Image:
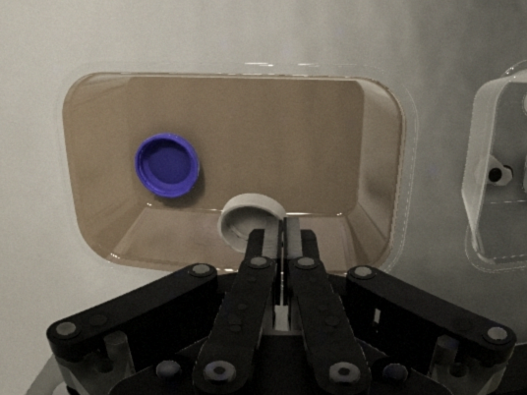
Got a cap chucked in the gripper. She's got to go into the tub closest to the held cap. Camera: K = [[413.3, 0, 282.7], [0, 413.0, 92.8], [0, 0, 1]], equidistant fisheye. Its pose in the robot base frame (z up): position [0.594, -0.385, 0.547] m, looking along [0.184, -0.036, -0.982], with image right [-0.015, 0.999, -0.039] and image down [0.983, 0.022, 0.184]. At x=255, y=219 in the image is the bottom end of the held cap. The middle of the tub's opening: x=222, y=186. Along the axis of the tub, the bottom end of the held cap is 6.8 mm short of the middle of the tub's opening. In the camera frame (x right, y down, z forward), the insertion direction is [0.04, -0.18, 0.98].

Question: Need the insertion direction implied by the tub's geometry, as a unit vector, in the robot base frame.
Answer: [0.00, 0.00, -1.00]
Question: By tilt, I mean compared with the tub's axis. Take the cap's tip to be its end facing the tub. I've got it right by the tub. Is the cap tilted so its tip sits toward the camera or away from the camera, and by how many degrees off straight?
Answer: Tip toward the camera, 12°
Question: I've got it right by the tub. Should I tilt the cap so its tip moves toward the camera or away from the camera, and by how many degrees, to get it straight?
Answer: Tip away from the camera, 12°
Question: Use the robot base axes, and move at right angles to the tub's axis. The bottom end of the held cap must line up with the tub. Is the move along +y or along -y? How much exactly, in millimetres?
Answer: 15.6 mm -y
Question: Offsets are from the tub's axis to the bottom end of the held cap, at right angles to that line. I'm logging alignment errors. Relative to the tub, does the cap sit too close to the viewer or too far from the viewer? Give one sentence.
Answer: It sits too far from the viewer.
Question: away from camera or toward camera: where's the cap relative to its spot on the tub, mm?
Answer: away from camera, 7.6 mm
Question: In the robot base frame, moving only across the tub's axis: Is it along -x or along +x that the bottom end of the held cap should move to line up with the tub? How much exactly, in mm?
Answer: 12.7 mm -x
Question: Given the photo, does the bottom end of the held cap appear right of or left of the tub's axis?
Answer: right
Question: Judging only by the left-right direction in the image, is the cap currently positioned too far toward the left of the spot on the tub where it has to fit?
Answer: No
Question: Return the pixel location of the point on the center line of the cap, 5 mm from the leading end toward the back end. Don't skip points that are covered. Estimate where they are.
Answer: x=253, y=226
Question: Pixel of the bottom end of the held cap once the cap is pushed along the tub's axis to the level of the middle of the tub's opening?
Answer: x=256, y=212
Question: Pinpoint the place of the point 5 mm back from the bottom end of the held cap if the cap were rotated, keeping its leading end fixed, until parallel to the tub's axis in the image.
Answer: x=254, y=225
